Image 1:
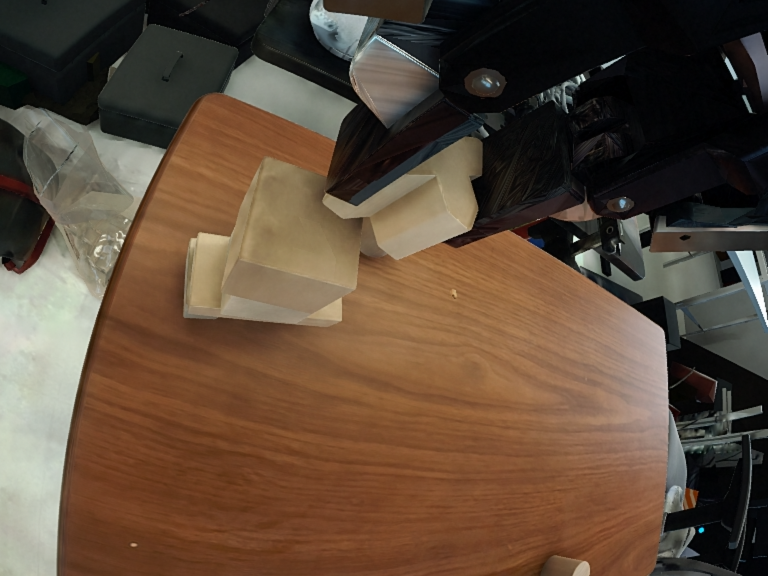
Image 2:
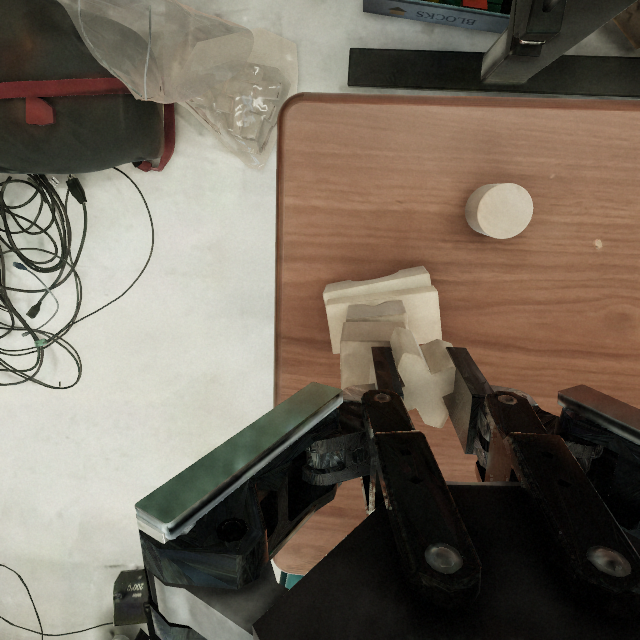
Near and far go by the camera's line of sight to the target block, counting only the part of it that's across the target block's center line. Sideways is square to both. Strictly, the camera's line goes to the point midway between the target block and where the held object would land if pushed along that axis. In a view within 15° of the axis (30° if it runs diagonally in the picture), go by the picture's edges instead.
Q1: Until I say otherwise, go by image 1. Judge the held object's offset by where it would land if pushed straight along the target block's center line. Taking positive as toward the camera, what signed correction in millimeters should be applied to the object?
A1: +15 mm

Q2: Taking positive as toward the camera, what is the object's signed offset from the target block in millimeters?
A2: -15 mm

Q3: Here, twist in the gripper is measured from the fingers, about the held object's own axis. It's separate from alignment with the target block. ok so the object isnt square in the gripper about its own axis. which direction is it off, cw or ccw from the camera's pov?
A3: cw

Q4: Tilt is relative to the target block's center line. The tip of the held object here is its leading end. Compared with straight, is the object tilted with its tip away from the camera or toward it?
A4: It's tilted with its tip away from the camera.

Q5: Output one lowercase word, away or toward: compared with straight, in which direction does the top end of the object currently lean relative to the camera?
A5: toward

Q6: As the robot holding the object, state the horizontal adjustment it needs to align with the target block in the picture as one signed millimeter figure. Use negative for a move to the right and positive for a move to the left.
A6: +8 mm

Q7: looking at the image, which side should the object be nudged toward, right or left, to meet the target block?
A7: left

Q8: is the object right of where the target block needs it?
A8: yes

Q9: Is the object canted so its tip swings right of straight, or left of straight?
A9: Left

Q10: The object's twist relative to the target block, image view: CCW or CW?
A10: CW

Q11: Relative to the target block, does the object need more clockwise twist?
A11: No.

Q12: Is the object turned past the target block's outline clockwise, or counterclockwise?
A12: clockwise
